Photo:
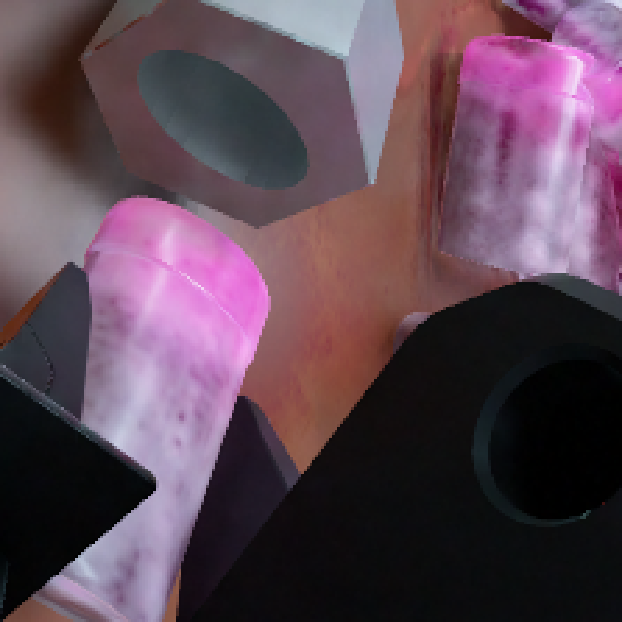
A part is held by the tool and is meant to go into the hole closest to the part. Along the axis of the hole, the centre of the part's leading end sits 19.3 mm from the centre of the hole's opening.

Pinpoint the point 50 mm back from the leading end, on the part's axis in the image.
[89, 502]
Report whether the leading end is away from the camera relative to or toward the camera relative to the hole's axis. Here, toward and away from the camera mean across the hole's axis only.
away
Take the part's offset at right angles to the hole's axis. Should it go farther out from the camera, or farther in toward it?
Farther in toward the camera, 14 mm.
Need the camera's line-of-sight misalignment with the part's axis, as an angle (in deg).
58 degrees
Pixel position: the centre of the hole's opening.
[222, 122]
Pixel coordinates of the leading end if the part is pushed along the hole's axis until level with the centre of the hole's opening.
[225, 174]
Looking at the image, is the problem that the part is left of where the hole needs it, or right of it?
It's right of it.
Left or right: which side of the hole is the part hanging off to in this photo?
right
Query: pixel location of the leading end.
[195, 245]
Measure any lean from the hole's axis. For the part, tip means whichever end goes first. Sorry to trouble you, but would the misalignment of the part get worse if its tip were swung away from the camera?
No
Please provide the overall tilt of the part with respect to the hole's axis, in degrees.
3 degrees
